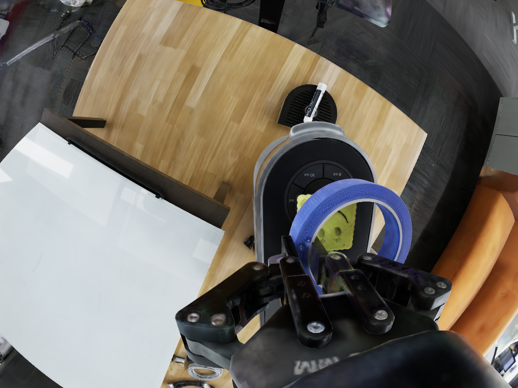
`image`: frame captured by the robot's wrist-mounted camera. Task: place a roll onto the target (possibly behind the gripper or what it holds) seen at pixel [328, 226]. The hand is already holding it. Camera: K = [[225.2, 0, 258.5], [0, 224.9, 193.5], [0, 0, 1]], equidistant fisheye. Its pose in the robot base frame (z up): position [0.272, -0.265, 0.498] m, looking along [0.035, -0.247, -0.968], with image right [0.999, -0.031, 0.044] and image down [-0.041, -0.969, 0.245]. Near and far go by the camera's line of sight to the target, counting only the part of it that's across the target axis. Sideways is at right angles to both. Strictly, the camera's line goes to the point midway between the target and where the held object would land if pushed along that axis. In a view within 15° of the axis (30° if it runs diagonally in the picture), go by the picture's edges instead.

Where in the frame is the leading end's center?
(347, 239)
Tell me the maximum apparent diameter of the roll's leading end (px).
119
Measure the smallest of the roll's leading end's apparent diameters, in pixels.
99
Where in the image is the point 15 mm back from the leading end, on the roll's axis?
(354, 246)
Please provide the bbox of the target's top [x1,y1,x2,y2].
[298, 196, 358, 254]
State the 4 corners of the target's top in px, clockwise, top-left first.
(300, 199), (358, 196), (352, 249), (298, 254)
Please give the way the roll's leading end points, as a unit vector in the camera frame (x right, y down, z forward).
[-0.02, -0.20, 0.98]
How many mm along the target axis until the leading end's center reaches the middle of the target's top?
9 mm
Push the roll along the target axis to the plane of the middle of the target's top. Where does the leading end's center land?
(343, 234)
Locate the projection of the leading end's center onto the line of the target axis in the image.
(332, 230)
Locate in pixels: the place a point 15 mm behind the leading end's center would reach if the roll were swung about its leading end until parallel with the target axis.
(354, 247)
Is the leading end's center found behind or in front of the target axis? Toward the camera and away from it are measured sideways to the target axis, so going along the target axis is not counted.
behind
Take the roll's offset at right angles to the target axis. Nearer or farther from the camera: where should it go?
nearer
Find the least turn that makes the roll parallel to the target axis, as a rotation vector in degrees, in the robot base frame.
[3, 1, 0]
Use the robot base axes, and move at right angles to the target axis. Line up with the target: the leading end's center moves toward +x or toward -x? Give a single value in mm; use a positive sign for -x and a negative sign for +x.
+15
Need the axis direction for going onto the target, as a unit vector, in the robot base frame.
[0.00, 0.00, -1.00]
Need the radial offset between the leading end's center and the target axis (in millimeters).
18
